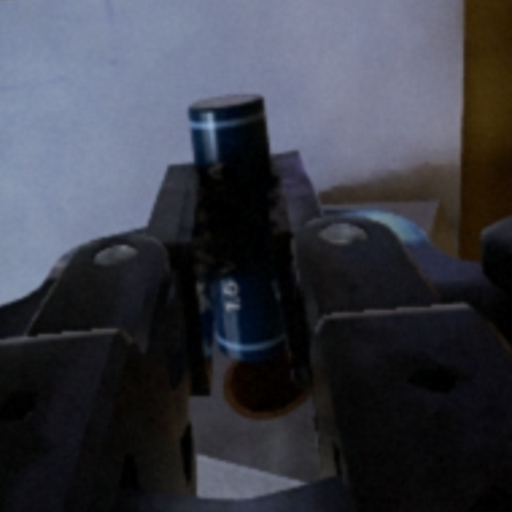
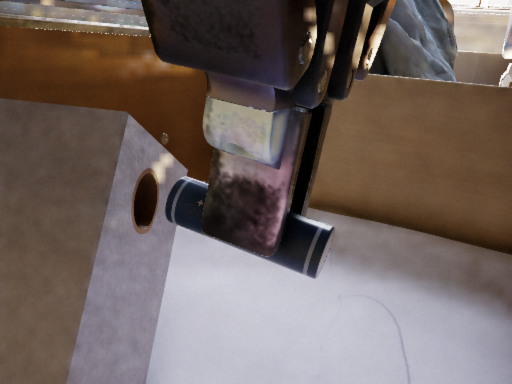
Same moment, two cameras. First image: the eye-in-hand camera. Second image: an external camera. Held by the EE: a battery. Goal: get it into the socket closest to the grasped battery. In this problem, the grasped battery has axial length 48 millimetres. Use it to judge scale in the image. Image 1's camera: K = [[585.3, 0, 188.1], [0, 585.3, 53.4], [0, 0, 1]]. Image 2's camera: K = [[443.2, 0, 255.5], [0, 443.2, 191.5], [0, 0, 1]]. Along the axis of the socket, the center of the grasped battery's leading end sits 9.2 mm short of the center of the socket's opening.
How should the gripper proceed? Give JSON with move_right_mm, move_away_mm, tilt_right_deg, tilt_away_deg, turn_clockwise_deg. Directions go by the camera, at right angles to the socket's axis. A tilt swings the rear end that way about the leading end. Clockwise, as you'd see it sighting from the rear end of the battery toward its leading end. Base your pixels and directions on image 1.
{"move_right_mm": 0.8, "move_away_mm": 2.2, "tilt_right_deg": -14, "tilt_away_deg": -5, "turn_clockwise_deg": 0}
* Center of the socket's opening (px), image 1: (270, 374)
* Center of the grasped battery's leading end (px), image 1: (254, 345)
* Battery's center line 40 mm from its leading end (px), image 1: (227, 142)
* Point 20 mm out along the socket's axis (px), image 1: (236, 290)
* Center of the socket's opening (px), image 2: (146, 201)
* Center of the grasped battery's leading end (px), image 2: (175, 198)
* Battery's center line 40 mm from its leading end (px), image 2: (298, 244)
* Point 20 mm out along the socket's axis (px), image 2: (209, 210)
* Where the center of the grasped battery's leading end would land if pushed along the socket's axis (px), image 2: (146, 194)
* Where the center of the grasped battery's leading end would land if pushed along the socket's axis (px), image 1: (269, 383)
